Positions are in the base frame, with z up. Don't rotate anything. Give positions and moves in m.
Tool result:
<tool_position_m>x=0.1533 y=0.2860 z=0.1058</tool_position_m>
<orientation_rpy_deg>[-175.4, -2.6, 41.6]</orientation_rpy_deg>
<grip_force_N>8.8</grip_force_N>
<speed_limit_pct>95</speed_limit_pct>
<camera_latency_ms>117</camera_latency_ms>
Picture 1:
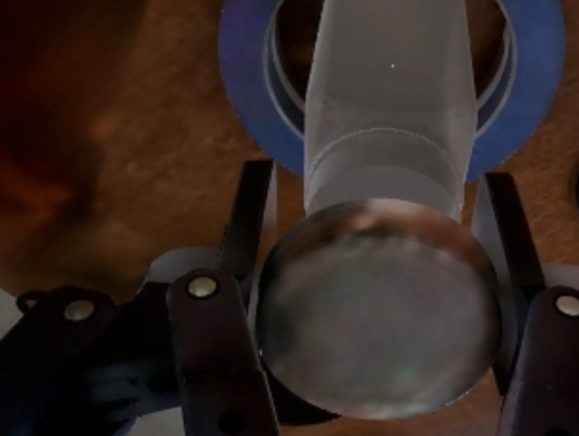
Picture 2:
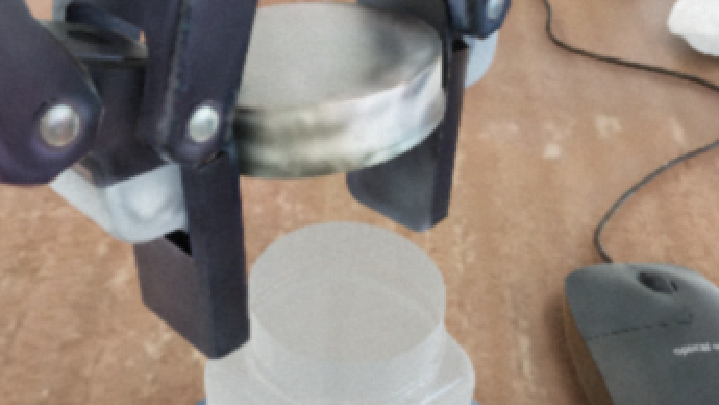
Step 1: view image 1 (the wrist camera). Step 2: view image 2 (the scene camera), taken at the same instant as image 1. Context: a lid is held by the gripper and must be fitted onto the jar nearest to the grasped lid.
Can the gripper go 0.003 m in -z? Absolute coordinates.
x=0.1533 y=0.2860 z=0.1028

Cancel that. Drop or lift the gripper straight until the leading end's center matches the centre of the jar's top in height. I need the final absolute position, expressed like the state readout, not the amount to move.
x=0.1533 y=0.2860 z=0.0736
